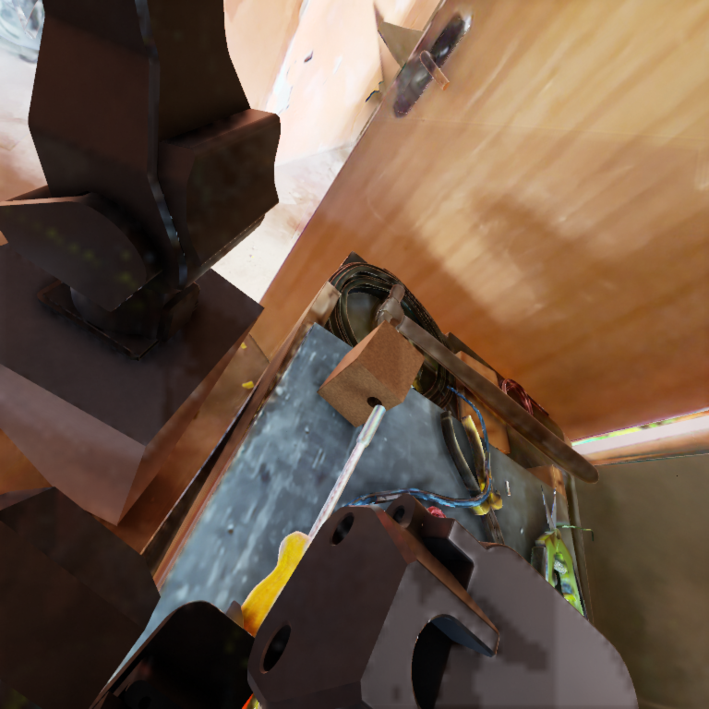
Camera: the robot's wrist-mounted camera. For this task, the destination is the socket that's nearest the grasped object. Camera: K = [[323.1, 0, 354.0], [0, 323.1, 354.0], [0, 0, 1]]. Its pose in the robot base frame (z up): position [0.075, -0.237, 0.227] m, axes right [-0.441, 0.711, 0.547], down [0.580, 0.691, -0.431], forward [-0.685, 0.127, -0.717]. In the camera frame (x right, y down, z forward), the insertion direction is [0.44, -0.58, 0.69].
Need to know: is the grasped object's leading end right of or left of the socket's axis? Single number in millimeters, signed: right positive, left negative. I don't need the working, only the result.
6.0

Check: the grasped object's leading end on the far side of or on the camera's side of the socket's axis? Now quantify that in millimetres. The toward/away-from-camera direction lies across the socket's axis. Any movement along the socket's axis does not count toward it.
6.6 mm to the camera's side

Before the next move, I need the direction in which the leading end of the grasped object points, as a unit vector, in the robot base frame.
[-1.00, 0.00, 0.01]

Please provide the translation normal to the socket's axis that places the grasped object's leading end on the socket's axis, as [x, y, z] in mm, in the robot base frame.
[0.0, -3.2, -8.3]
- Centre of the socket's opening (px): (374, 402)
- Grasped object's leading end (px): (380, 408)
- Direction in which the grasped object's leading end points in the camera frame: [0.44, -0.58, 0.68]
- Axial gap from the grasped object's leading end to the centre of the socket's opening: 7.1 mm
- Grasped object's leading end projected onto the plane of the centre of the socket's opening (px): (384, 402)
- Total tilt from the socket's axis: 0°
